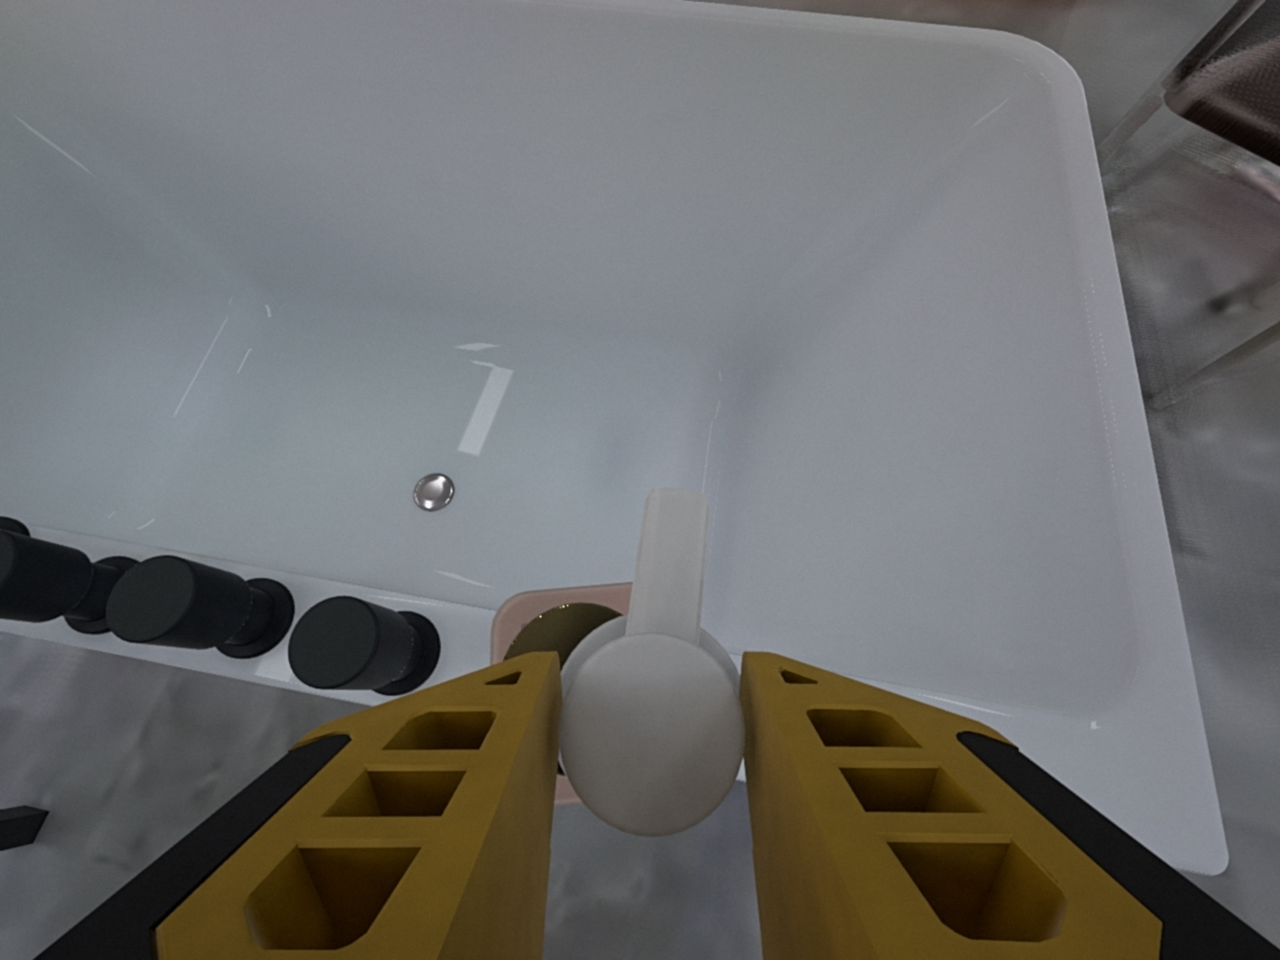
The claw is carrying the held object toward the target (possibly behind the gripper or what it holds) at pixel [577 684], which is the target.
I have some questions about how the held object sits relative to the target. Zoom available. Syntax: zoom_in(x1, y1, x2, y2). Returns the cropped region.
zoom_in(310, 430, 840, 960)
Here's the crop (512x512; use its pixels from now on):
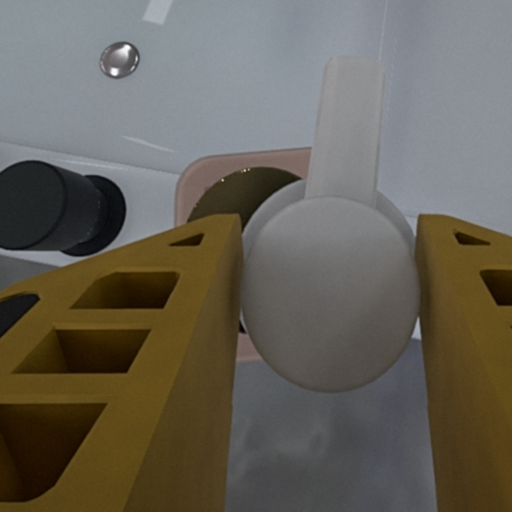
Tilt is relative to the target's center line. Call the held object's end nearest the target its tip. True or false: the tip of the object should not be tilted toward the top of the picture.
True
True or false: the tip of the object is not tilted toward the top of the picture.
False
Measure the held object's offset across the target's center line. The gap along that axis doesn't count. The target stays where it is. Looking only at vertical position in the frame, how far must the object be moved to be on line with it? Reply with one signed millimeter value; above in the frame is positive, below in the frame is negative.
+5.9 mm
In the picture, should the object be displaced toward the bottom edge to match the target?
No
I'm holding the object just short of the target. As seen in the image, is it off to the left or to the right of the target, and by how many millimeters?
To the right, 17.9 mm
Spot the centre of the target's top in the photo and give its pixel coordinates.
[258, 245]
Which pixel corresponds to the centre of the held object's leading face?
[328, 272]
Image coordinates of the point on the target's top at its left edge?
[179, 245]
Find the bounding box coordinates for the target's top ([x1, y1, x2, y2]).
[180, 166, 337, 335]
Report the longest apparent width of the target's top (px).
171 px
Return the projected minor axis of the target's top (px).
156 px
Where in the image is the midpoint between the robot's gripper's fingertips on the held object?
[329, 232]
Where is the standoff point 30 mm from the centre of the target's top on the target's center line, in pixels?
[241, 243]
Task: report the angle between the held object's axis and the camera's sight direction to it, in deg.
3°
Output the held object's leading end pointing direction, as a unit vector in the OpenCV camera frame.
[0.01, 0.34, 0.94]
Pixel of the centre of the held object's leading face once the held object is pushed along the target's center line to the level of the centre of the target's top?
[327, 270]
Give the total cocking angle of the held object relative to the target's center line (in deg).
2°
